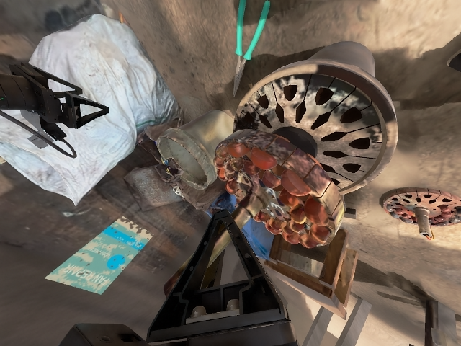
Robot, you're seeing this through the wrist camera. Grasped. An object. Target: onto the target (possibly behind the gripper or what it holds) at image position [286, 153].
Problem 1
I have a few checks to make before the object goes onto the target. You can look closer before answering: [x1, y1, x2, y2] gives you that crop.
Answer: [160, 70, 370, 280]
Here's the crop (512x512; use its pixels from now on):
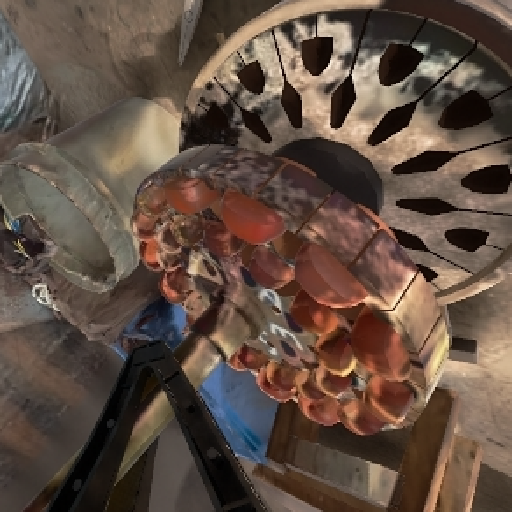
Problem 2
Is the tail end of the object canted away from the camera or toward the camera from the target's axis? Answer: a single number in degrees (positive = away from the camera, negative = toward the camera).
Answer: +8
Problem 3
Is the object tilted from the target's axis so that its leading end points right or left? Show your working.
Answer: Leading end at x=271, y=273
50 mm back along its center line: x=197, y=355
If it were straight, that would be at x=216, y=364
The difference has a component of 21.5 px left
At about 2.7 px/mm, that's 21.5 / 2.7 = 8.0 mm
Its tail end leans asin(8.0 / 50) = 9° that way, so its leading end points right
=> Right
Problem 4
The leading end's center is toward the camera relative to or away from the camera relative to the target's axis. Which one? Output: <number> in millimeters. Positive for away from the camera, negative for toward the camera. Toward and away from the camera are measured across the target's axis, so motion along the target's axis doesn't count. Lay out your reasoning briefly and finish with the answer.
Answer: Leading end at x=271, y=273, target at x=308, y=204
Gap along the axis ≈ 39.4 mm
Pushed straight on, it lands at x=302, y=221
Its miss has a component of 17.2 px away from the camera
Scale that way ≈ 1.59 px/mm
Offset = 17.2 / 1.59 = 10.8 mm
=> +10.8
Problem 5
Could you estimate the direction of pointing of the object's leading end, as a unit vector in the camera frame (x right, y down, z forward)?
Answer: [0.69, -0.62, 0.36]
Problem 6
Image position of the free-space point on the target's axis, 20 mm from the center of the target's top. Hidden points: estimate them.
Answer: x=292, y=229
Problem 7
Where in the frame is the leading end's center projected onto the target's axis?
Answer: x=275, y=257
